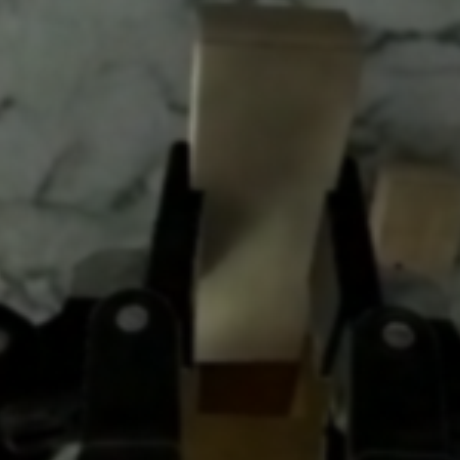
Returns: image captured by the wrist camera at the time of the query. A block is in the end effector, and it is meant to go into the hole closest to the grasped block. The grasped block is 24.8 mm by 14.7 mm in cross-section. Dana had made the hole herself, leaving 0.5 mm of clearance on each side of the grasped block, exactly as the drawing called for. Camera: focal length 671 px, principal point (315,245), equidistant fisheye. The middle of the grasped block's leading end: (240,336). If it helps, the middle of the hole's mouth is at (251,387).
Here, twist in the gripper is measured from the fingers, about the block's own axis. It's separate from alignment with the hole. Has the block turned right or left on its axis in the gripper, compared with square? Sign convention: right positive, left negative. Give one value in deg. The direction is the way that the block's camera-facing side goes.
+6
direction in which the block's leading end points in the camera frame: [-0.15, 0.72, 0.68]
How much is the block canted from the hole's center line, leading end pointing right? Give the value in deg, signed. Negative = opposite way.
+1
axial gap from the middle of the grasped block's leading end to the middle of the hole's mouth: 14.8 mm
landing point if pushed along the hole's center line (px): (236,371)
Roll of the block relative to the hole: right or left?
right
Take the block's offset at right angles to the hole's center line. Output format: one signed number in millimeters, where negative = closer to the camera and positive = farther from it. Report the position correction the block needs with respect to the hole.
-3.8
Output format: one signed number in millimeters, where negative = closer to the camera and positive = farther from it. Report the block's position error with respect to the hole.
3.8
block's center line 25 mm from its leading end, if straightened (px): (250,262)
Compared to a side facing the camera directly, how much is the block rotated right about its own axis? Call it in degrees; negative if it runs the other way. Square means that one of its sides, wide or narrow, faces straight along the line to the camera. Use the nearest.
+10
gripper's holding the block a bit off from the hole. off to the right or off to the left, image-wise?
to the left
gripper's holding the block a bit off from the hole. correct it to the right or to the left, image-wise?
to the right
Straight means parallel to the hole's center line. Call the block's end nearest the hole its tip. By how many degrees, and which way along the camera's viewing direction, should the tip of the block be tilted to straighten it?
3° away from the camera
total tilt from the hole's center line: 3°
